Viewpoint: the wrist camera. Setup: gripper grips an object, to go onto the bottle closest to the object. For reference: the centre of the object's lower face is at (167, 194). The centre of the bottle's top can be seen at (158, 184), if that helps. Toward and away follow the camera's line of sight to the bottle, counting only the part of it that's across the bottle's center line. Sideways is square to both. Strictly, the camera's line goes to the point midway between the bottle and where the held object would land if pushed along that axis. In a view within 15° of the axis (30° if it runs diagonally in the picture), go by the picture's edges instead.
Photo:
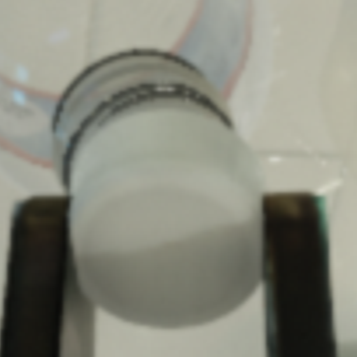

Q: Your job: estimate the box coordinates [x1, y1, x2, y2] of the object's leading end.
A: [71, 108, 267, 270]
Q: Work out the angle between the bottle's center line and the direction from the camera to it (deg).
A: 33
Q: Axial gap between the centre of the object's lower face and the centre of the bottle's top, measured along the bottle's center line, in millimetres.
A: 5.2 mm
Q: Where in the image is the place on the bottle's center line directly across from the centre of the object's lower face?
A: (166, 204)
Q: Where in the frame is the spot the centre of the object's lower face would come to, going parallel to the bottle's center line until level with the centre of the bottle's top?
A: (160, 174)
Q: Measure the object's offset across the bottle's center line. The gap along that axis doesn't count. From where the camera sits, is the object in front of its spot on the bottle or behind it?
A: in front
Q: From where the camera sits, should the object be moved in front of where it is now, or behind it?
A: behind
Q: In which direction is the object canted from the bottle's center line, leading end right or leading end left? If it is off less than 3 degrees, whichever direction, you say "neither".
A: Right
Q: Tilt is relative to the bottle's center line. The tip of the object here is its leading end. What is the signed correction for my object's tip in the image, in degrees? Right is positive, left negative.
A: -14°
